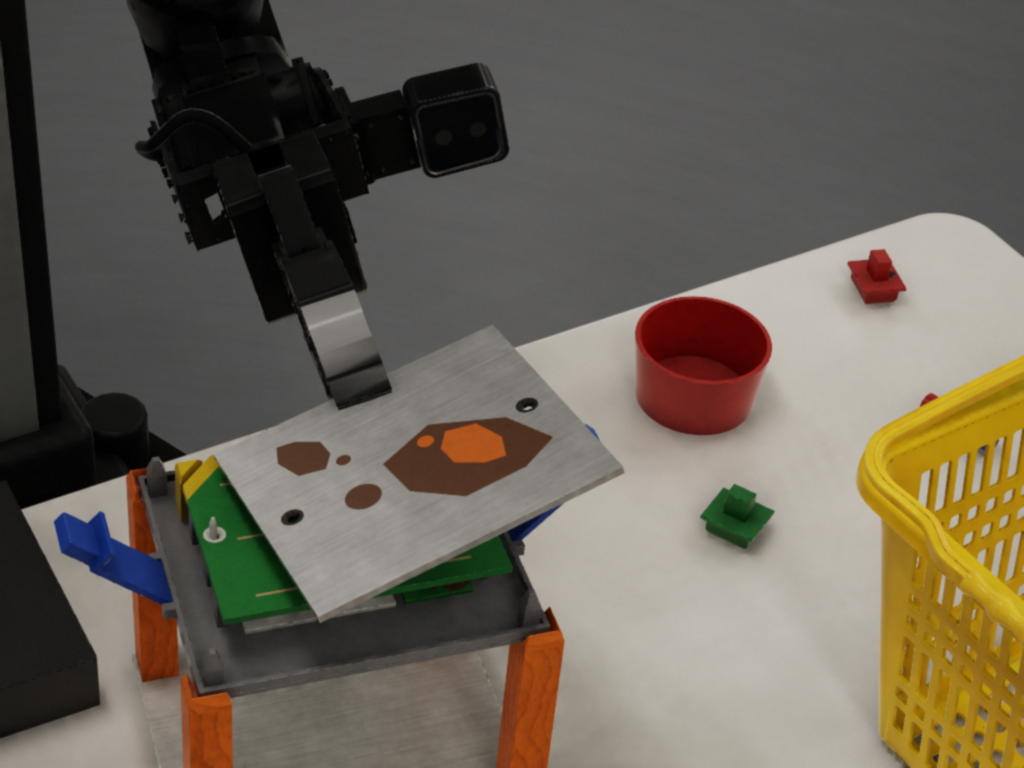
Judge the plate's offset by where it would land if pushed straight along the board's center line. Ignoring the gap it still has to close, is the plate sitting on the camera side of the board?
Yes

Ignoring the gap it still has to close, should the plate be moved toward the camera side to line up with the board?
No

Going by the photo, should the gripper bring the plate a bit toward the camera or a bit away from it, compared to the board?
A bit away from the camera, 5 mm.

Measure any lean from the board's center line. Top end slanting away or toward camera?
away

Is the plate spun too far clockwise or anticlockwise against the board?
anticlockwise

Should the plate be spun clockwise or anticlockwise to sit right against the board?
clockwise

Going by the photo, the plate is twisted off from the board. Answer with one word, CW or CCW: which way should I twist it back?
CW

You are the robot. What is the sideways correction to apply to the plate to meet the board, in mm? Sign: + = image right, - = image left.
-31 mm

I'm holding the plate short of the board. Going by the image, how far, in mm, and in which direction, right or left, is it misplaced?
31 mm, right

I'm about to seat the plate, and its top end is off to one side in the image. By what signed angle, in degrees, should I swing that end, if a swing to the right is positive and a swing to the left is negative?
16°

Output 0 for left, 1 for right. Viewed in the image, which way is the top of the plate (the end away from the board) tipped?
0
